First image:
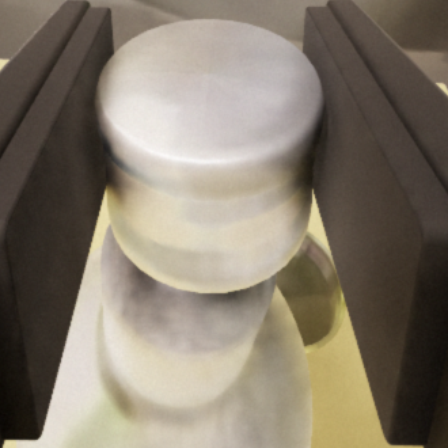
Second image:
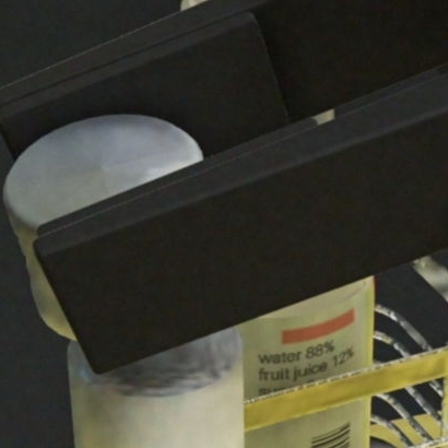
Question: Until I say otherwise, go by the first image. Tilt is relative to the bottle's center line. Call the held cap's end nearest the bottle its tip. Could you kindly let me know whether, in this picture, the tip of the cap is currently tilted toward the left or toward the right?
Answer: The tip is tilted toward the right.

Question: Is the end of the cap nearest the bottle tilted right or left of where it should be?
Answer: right

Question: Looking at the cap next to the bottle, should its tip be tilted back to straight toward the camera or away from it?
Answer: Its tip should be tilted back away from the camera.

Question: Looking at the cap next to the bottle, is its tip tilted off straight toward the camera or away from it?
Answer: Its tip is tilted off toward the camera.

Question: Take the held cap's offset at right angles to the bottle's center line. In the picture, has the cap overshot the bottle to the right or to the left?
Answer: It has overshot to the right.

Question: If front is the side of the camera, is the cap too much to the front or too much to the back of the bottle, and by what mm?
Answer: Too much to the back, 3 mm.
